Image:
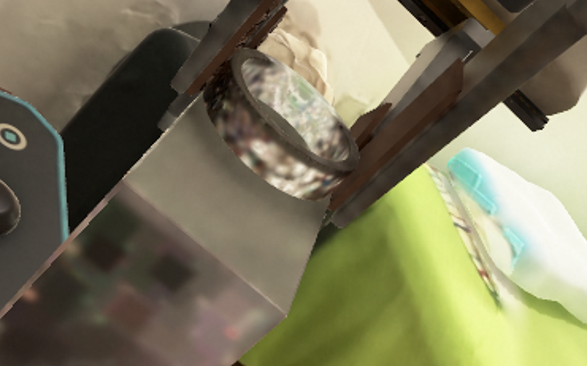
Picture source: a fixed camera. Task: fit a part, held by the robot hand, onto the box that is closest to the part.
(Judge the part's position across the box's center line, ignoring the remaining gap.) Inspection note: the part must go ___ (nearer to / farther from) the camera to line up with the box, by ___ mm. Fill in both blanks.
Nearer to, 5.8 mm
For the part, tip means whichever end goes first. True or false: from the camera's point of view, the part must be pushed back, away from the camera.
False
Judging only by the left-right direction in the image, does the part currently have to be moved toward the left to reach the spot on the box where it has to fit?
No
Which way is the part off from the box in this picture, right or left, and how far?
Left, 2.6 mm
